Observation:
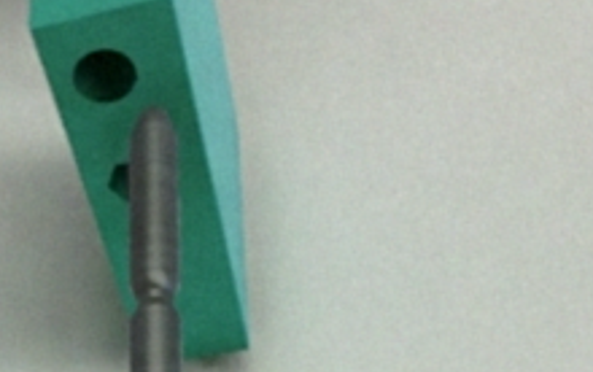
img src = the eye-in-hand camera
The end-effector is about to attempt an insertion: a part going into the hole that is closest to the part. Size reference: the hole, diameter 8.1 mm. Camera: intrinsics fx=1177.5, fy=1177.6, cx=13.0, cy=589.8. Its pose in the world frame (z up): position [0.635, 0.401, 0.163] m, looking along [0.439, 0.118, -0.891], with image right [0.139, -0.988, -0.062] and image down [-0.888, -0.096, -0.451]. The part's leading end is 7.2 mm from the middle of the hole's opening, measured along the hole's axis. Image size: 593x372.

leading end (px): (152,114)
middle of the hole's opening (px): (104,76)
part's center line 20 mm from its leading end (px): (154,251)
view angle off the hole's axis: 40°
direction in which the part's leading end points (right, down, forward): [0.03, -0.94, 0.33]
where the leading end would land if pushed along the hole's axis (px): (152,73)
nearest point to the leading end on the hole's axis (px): (103,117)
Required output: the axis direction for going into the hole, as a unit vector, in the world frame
[1.00, 0.09, 0.00]
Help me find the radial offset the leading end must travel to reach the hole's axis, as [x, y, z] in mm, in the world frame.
[-0.6, 6.0, -0.3]
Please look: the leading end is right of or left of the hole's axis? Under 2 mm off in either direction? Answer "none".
right
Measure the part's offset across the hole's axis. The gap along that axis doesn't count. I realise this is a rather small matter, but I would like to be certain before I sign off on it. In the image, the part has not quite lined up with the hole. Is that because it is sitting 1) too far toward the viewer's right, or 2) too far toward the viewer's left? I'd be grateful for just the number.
1
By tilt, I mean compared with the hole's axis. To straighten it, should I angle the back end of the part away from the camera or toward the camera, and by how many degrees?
Toward the camera, 7 degrees
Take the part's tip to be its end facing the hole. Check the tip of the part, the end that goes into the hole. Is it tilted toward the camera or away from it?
Toward the camera
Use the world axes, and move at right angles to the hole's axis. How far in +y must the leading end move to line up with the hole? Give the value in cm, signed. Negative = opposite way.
+0.6
